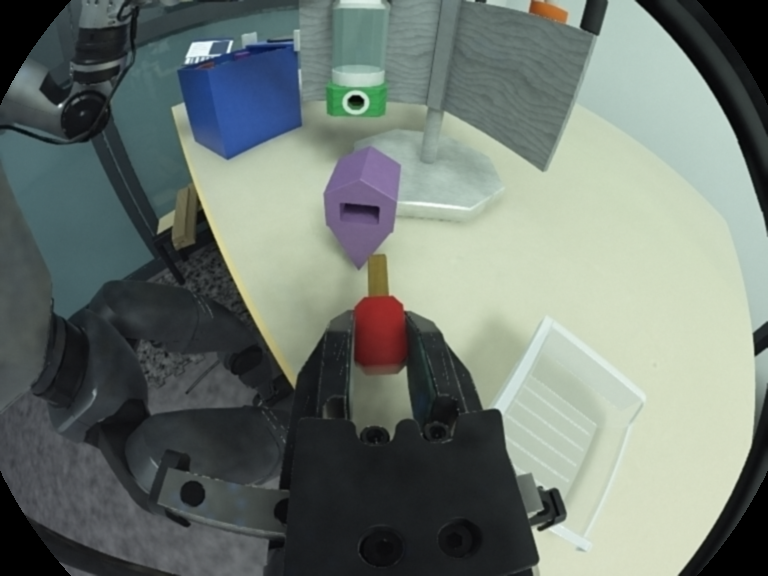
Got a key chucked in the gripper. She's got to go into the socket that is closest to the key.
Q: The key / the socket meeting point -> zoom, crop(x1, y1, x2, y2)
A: crop(260, 180, 500, 420)
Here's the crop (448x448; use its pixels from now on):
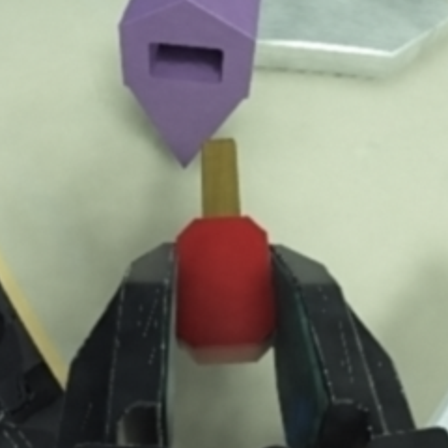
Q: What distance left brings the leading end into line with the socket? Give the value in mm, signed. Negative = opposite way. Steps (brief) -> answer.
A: Leading end at [218, 140], socket at [185, 63]
Gap along the axis ≈ 33.5 mm
Pushed straight in, it lands at [230, 61]
Its miss has a component of 44.1 px right
Scale that way ≈ 3.25 px/mm
Offset = 44.1 / 3.25 = 13.6 mm
Answer: 13.6
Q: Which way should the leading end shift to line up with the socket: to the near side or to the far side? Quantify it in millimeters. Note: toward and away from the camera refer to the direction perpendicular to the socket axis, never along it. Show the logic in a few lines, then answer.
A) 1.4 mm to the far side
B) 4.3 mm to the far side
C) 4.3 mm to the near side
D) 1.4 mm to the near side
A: Leading end at [218, 140], socket at [185, 63]
Gap along the axis ≈ 33.5 mm
Pushed straight in, it lands at [230, 61]
Its miss has a component of 10.8 px to the near side
Scale that way ≈ 2.49 px/mm
Offset = 10.8 / 2.49 = 4.3 mm
Answer: B
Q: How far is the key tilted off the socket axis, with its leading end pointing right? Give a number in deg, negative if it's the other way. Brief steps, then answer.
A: Leading end at [218, 140]
50 mm back along its center line: [225, 310]
If it were straight, that would be at [193, 314]
The difference has a component of 29.6 px right
At about 4.77 px/mm, that's 29.6 / 4.77 = 6.2 mm
Its back end leans asin(6.2 / 50) = 7° that way, so its leading end points left
Answer: -7
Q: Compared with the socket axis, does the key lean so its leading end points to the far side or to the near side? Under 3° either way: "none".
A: Far side
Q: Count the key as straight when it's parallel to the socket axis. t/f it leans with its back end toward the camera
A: true
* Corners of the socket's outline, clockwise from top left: [148, 41], [224, 49], [221, 84], [149, 77]
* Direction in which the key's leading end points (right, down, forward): [-0.04, -0.77, 0.64]
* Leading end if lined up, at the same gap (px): [166, 141]
